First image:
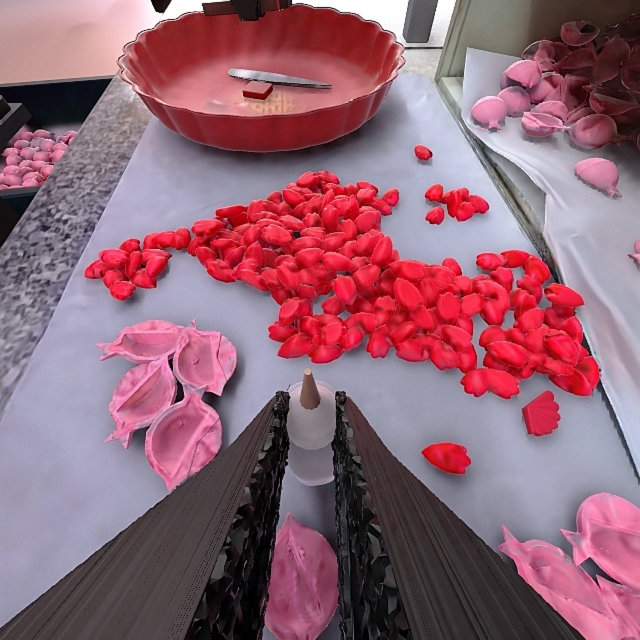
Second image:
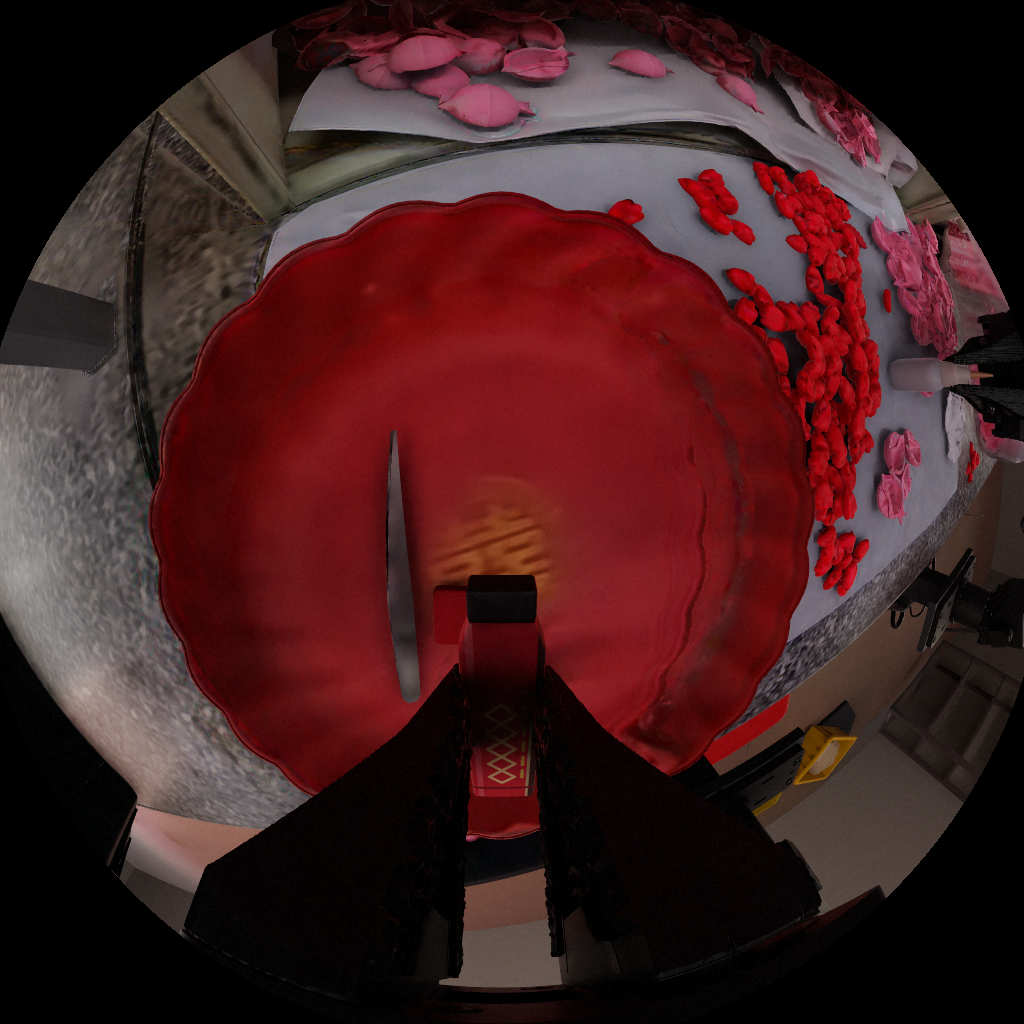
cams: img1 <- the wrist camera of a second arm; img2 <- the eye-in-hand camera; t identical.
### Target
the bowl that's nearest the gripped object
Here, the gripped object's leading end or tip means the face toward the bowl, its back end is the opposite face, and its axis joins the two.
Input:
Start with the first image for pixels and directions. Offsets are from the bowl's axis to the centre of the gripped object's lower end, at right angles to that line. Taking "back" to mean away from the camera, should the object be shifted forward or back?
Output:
forward
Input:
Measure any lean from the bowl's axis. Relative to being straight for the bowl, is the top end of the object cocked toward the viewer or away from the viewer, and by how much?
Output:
Away from the viewer, 8°
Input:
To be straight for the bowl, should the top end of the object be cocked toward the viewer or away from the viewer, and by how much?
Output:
Toward the viewer, 8°
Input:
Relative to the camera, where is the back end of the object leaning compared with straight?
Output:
Away from the camera
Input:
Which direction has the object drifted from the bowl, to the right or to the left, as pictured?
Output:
It has drifted to the left.
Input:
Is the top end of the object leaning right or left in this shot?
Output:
Left.
